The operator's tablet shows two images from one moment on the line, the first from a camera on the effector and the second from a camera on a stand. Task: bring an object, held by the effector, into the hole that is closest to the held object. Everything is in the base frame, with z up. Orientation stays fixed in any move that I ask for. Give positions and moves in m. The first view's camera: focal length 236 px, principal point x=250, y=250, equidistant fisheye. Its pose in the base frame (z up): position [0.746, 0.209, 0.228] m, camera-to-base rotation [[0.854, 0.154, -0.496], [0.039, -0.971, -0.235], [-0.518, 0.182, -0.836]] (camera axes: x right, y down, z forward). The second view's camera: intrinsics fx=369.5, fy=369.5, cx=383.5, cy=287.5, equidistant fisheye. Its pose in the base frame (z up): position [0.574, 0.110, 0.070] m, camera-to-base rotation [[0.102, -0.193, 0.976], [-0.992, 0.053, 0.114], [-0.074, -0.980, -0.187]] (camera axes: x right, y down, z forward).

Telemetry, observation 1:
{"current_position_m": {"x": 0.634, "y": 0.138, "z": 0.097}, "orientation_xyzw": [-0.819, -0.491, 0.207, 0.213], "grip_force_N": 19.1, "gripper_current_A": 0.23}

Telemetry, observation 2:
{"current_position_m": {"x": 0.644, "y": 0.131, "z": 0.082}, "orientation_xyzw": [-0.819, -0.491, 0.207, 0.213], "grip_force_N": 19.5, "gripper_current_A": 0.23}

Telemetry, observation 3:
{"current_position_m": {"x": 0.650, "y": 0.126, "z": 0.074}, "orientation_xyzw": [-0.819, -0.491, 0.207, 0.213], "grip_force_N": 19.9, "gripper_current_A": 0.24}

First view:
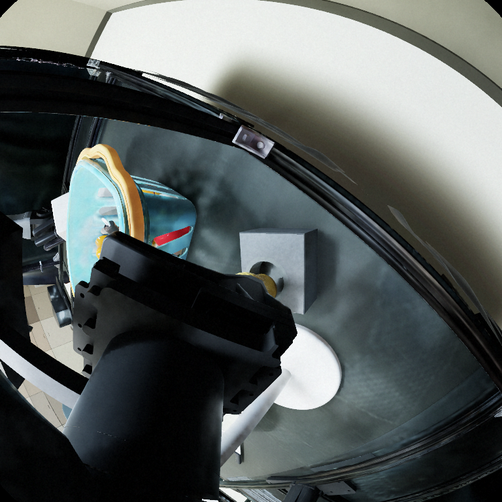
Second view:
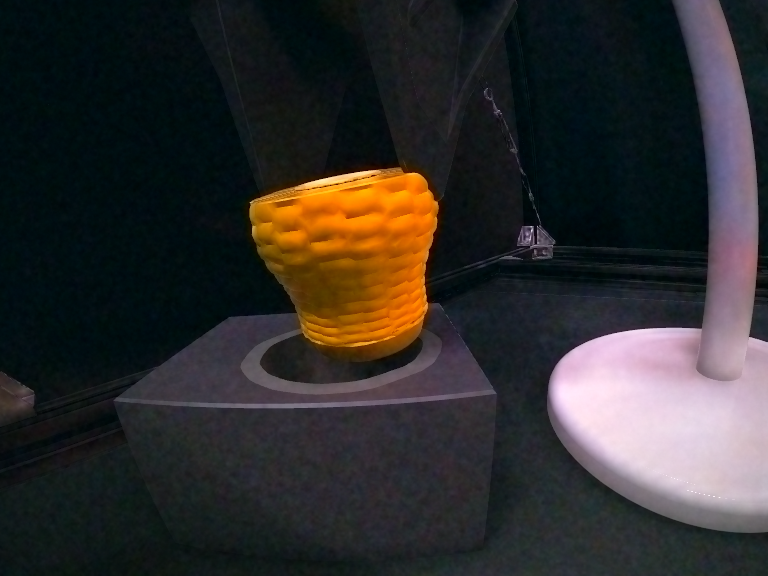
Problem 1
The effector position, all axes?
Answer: {"x": 0.650, "y": 0.126, "z": 0.074}

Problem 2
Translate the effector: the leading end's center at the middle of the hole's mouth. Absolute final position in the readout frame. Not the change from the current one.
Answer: {"x": 0.647, "y": 0.132, "z": 0.071}

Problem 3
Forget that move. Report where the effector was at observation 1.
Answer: {"x": 0.634, "y": 0.138, "z": 0.097}

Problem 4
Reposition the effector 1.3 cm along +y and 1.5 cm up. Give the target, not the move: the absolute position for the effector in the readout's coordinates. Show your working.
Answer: Now at {"x": 0.650, "y": 0.126, "z": 0.074}
Move by {"x": 0.000, "y": 0.013, "z": 0.015}
x: 0.650 + 0.000 = 0.650
y: 0.126 + 0.013 = 0.139
z: 0.074 + 0.015 = 0.089
Final answer: {"x": 0.650, "y": 0.139, "z": 0.089}
